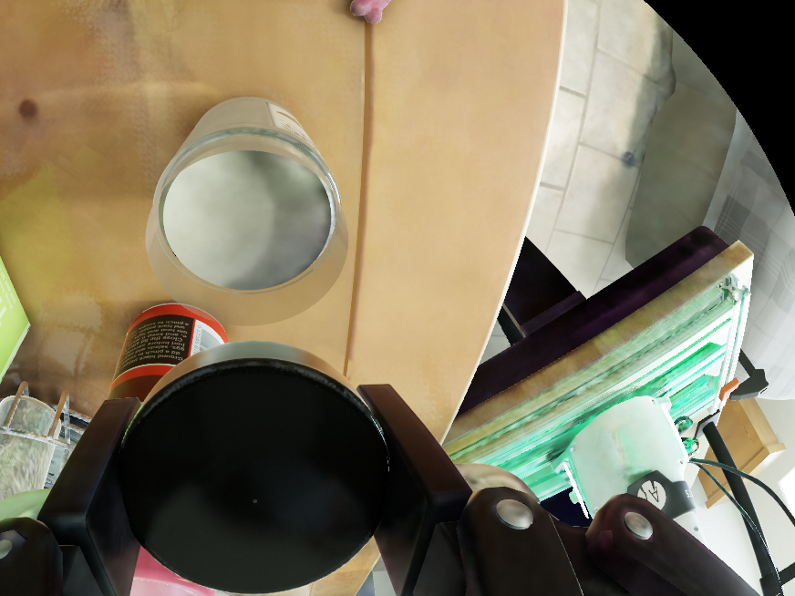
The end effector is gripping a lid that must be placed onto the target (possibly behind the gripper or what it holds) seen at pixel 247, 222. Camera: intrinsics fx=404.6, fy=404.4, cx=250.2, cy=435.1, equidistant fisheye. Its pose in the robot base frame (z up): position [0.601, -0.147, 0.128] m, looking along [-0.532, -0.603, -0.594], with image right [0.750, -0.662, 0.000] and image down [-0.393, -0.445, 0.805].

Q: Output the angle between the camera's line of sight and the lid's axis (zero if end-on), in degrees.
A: 29 degrees
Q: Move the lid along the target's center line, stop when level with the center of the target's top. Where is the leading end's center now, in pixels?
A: (252, 311)
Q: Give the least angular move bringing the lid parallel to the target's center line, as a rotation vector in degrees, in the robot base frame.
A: [21, -19, 0]
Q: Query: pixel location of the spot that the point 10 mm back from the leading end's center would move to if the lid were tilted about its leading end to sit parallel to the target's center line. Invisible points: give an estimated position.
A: (253, 511)
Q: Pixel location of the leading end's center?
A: (253, 461)
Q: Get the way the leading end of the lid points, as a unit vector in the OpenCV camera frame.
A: [-0.01, -0.43, 0.90]
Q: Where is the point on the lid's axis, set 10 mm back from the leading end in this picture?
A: (254, 492)
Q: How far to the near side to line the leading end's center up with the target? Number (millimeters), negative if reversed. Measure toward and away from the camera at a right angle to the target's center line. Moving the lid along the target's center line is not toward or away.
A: +25.2
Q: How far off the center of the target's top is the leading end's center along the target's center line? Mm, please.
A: 45.8 mm
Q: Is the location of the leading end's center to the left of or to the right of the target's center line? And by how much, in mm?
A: Right, 1.3 mm
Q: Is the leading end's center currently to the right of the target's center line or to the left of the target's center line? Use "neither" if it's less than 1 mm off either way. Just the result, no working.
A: Right
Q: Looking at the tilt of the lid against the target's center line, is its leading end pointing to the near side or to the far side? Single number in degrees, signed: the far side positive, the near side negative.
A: +28
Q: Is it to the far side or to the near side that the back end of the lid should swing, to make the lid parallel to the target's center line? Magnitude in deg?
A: Far side, 28 degrees
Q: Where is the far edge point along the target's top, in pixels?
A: (247, 290)
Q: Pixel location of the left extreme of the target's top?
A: (163, 225)
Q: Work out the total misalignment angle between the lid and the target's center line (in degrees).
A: 28 degrees
